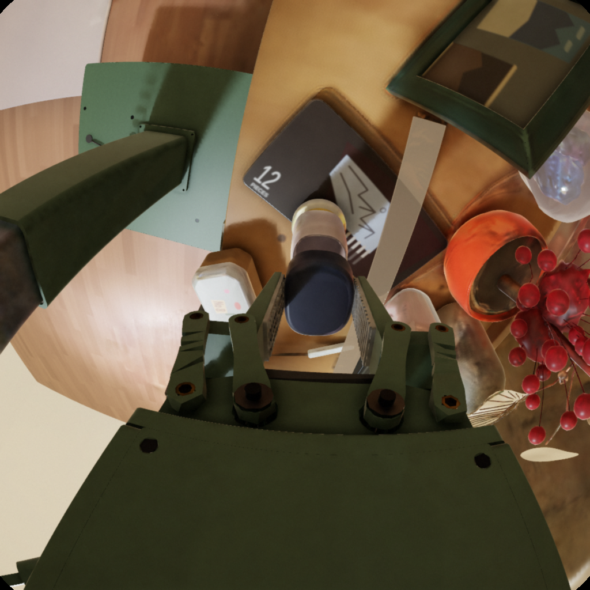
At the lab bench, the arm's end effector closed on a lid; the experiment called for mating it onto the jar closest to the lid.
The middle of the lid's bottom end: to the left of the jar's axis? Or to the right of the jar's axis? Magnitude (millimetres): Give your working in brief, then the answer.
Leading end at [319, 288], jar at [319, 267]
Gap along the axis ≈ 19.8 mm
Pushed straight on, it lands at [318, 272]
Its miss has a component of 0.4 px left
Scale that way ≈ 1.37 px/mm
Offset = 0.4 / 1.37 = 0.3 mm
Final answer: 0.3 mm left

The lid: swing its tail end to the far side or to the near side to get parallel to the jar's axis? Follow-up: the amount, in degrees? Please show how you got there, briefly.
If it were straight, the lid would be seen about 37° from end-on
It's seen about 38° from end-on
Its tail end leans 38 - 37 = 1° to the far side, so its leading end points to the near side
Final answer: 1° to the near side

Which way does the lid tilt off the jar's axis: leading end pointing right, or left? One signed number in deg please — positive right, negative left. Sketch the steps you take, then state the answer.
Leading end at [319, 288]
10 mm back along its center line: [319, 298]
If it were straight, that would be at [319, 298]
The difference has a component of 0.1 px left
At about 1.54 px/mm, that's 0.1 / 1.54 = 0.1 mm
Its tail end leans asin(0.1 / 10) = 1° that way, so its leading end points right
Final answer: 1

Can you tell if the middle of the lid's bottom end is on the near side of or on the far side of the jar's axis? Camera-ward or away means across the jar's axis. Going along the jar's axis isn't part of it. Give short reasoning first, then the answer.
Leading end at [319, 288], jar at [319, 267]
Gap along the axis ≈ 19.8 mm
Pushed straight on, it lands at [318, 272]
Its miss has a component of 4.8 px to the far side
Scale that way ≈ 1.14 px/mm
Offset = 4.8 / 1.14 = 4.2 mm
Final answer: Far side
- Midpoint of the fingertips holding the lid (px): [318, 291]
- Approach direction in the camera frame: [0.06, -0.62, 0.78]
